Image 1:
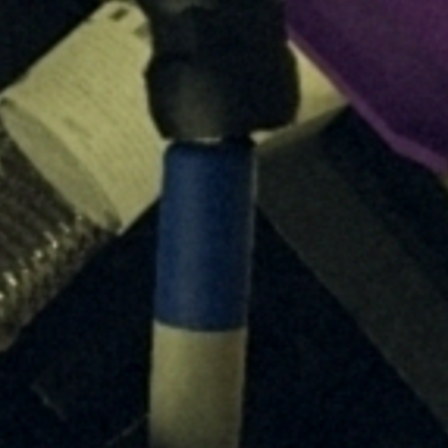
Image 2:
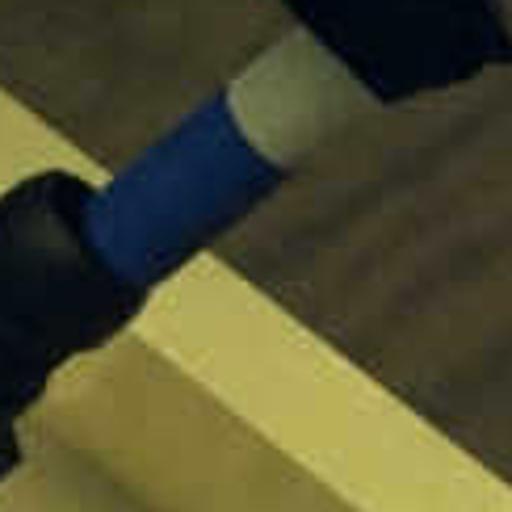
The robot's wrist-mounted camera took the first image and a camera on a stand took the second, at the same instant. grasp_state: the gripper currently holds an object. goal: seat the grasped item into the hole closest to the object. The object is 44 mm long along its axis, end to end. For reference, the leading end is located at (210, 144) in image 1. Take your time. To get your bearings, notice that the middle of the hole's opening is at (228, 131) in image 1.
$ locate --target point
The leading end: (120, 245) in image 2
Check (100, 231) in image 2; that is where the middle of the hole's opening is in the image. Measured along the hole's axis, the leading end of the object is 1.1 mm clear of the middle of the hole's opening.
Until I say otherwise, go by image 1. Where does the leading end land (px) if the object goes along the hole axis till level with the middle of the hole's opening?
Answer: (209, 132)
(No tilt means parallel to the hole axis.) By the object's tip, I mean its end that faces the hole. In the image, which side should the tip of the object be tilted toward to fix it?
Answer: Left
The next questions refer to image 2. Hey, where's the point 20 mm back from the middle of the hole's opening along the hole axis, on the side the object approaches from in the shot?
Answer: (286, 72)
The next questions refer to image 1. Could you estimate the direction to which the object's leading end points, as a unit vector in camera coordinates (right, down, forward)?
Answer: [0.04, -0.95, -0.32]
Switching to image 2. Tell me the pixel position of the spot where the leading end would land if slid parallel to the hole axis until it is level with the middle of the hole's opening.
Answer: (109, 254)
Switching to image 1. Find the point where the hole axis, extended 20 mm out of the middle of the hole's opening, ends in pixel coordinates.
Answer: (253, 341)
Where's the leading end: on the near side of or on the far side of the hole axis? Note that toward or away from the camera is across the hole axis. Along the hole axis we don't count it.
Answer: Far side
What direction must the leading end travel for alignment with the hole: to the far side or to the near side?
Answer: Near side
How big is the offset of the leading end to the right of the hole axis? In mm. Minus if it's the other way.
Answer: -1.8
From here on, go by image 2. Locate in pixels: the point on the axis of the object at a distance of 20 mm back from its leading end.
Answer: (297, 101)
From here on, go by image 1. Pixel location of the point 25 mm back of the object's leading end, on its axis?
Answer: (195, 401)
